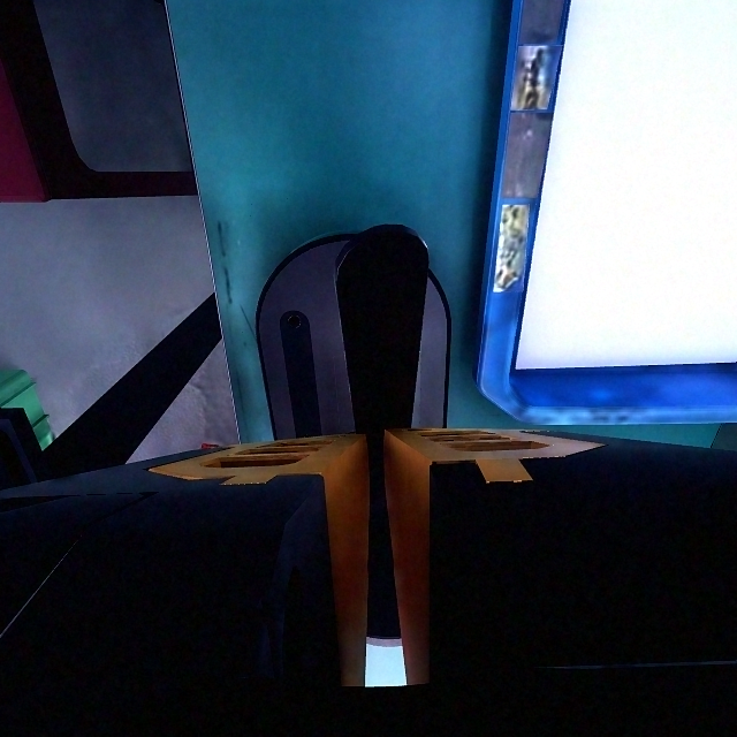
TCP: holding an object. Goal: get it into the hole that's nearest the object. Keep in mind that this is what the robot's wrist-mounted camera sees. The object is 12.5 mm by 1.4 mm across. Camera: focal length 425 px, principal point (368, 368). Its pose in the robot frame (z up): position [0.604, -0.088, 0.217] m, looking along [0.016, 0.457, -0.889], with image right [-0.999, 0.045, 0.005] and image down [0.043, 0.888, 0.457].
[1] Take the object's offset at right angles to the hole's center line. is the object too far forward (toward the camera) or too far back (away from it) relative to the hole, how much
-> too far back, 4.9 mm

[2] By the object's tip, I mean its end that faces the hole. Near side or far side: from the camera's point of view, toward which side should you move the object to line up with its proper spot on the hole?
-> Near side

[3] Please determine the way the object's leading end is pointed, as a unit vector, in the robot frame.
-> [0.00, 0.88, -0.48]

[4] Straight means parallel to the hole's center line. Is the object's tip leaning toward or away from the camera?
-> It's leaning away from the camera.

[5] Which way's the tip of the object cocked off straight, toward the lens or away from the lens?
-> Away

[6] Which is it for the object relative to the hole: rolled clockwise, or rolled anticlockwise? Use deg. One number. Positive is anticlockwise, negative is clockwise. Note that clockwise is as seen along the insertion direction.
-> +14.1

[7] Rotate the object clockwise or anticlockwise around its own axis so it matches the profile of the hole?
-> clockwise

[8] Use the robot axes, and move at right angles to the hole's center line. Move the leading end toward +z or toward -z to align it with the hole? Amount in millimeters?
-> 4.5 mm +z

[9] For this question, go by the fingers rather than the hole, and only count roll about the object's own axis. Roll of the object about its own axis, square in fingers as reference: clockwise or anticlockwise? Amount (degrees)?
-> 14.0 degrees anticlockwise

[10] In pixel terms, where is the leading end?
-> (384, 509)

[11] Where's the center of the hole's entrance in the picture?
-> (386, 534)

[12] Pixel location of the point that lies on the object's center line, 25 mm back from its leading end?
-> (384, 485)

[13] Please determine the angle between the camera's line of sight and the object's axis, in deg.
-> 15.4

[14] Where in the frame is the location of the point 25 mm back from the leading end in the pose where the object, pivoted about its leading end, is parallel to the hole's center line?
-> (383, 478)
